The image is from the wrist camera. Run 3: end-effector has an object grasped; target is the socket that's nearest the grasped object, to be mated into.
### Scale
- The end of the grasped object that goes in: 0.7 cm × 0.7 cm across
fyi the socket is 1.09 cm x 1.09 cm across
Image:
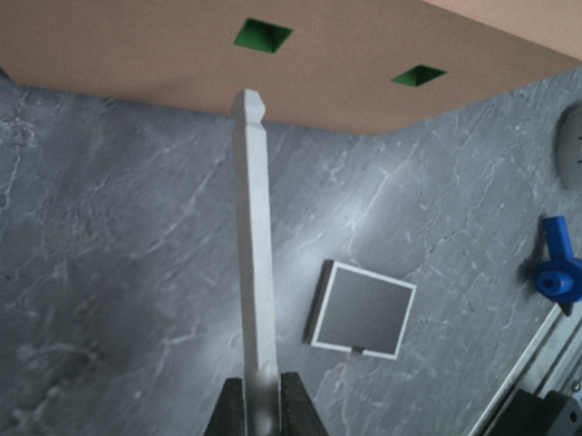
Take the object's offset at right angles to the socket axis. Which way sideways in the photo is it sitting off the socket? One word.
left
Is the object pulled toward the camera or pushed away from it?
pushed
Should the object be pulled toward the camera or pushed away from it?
pulled
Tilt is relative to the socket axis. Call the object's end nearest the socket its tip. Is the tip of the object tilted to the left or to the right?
The tip is tilted to the left.
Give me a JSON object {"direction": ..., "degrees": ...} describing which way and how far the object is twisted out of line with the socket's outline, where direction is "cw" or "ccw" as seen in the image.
{"direction": "cw", "degrees": 18}
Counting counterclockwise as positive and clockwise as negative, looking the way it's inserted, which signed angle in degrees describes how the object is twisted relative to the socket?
-18°
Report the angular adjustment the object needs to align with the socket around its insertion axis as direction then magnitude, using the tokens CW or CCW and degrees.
CCW 18
